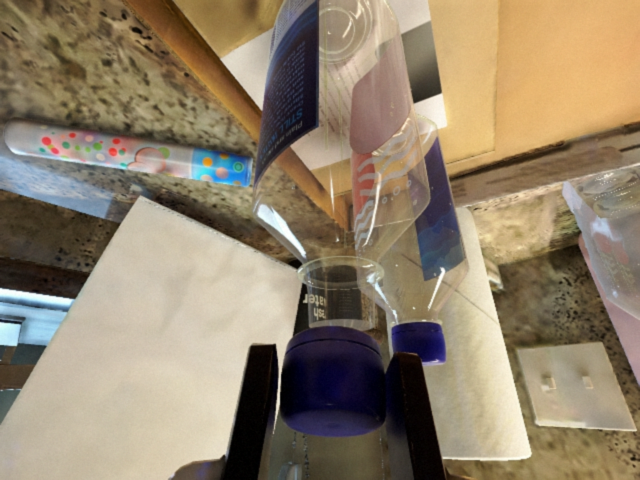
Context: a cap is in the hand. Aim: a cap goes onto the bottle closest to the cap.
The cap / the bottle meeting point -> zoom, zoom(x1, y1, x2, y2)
zoom(270, 290, 430, 450)
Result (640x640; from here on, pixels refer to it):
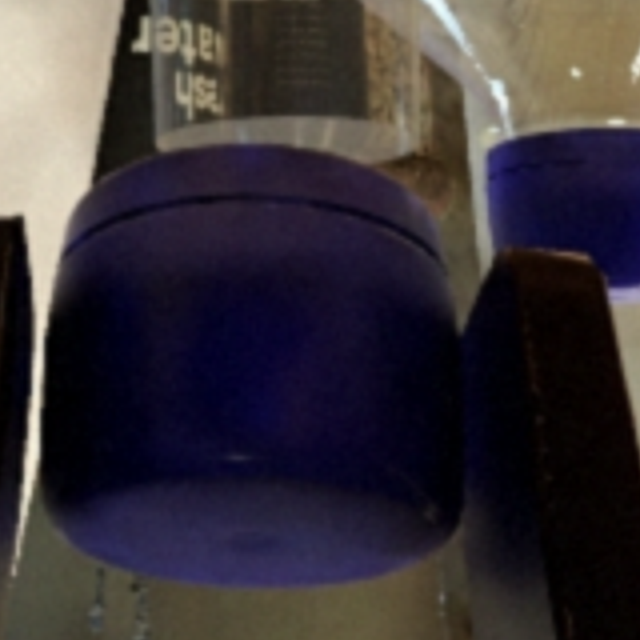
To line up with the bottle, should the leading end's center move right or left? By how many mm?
3.1 mm right
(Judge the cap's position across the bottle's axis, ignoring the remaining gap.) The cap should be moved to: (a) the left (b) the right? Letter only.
b
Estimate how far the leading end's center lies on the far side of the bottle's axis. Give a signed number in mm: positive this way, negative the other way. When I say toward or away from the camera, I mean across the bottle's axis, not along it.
-3.5
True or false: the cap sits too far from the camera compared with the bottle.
False
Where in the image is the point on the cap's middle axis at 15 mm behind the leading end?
(250, 432)
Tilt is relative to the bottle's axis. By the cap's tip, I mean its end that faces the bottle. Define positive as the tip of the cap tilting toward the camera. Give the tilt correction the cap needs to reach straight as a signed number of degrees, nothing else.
19.1
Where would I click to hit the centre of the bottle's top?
(286, 146)
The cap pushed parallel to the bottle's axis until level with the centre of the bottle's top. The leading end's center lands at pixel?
(249, 138)
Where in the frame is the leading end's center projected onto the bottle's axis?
(289, 239)
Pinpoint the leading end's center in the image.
(251, 234)
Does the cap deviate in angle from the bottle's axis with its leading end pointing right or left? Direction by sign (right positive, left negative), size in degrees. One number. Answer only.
0.9
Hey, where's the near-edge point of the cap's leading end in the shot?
(248, 137)
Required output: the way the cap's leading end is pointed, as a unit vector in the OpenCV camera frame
[0.03, -0.70, 0.71]
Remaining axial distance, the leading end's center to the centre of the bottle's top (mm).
7.6 mm
